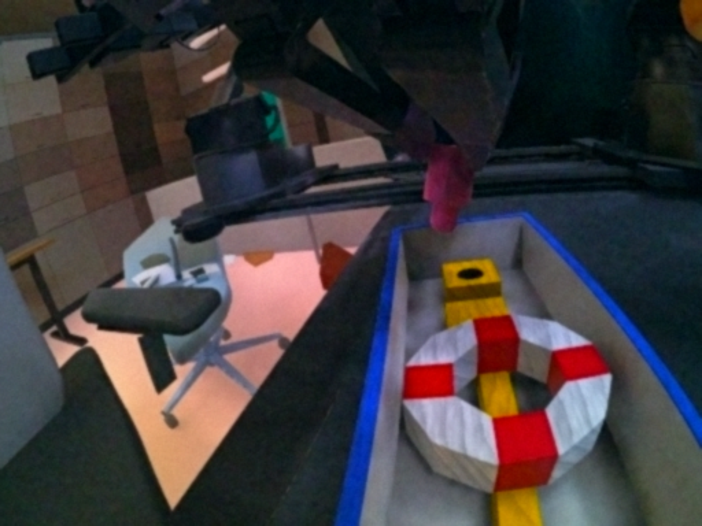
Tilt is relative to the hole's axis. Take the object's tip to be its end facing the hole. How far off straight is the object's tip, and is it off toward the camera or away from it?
8.5°, toward the camera
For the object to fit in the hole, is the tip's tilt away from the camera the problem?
No
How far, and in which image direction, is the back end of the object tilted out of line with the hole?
15.3° to the right
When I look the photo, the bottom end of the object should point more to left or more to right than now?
right
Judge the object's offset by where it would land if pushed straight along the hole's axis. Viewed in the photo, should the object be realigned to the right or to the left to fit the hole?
Right
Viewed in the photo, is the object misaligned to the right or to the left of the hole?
Left
